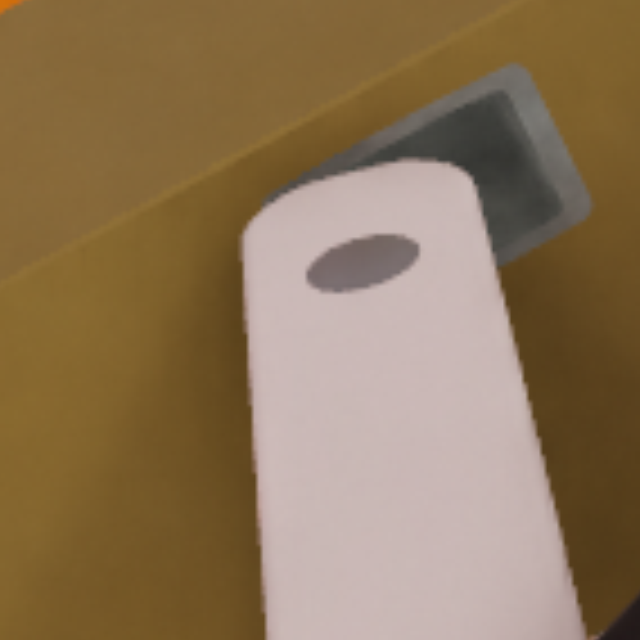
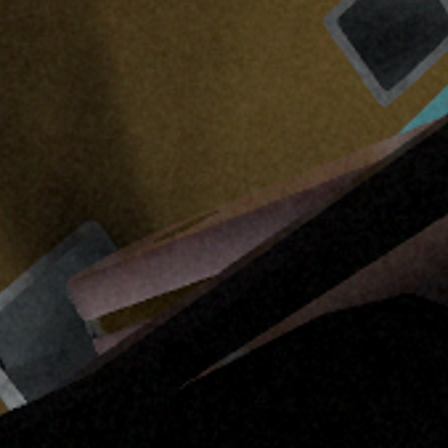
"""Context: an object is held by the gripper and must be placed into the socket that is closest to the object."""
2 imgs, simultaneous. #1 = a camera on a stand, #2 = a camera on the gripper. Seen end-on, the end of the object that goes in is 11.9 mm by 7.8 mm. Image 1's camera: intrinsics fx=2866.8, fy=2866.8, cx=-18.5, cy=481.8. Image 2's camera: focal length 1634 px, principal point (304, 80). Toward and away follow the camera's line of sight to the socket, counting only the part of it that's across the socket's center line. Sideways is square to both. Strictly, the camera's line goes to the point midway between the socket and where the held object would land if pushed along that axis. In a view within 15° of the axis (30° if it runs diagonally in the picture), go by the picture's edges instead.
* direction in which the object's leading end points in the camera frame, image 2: [-0.68, 0.31, 0.67]
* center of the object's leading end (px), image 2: (116, 308)
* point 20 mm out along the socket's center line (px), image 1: (524, 382)
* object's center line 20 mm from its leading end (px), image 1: (395, 420)
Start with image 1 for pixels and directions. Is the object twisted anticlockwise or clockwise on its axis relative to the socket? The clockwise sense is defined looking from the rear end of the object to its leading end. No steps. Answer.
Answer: clockwise
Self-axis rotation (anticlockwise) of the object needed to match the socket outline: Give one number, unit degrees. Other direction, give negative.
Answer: 12
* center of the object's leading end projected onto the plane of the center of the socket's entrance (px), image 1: (359, 219)
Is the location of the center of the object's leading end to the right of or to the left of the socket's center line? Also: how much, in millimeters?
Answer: left, 3.4 mm
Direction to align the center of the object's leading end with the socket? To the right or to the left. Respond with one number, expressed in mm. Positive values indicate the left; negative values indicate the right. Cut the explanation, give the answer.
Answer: -3.4
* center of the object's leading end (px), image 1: (366, 233)
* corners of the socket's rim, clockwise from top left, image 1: (285, 200), (503, 83), (567, 213), (355, 326)
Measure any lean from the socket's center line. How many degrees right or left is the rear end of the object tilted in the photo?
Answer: 7° left.
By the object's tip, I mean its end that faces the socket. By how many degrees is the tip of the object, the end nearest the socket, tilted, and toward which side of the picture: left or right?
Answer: 7° to the right
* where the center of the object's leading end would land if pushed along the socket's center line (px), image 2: (104, 312)
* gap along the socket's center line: 1.8 mm
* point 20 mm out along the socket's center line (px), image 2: (205, 273)
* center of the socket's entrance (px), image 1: (427, 206)
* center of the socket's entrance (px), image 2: (65, 326)
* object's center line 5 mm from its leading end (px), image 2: (156, 293)
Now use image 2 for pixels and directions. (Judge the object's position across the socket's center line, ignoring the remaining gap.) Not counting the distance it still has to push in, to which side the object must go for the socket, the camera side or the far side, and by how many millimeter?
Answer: To the camera side, 3.6 mm.
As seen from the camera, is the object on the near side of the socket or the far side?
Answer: far
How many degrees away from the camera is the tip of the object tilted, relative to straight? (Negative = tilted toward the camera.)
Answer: -8°
